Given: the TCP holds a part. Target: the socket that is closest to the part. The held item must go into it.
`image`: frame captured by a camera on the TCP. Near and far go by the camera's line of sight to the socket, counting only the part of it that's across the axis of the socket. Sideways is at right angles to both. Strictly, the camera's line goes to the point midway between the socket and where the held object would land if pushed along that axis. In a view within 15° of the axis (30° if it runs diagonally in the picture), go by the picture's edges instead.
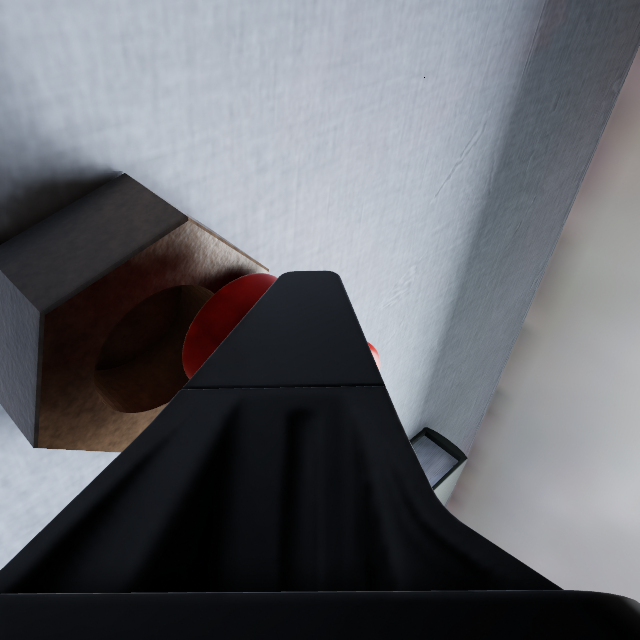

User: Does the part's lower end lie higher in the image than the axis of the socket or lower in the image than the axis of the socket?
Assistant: higher
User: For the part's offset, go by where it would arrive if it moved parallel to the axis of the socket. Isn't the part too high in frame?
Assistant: Yes
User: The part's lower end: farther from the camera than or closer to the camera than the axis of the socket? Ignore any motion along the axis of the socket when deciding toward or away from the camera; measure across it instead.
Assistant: farther
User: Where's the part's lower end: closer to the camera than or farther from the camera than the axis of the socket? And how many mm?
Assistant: farther, 9.5 mm
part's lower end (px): [235, 329]
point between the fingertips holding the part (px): [308, 324]
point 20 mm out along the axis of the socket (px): [229, 410]
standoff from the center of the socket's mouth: 2.5 mm
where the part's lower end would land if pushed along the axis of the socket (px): [228, 323]
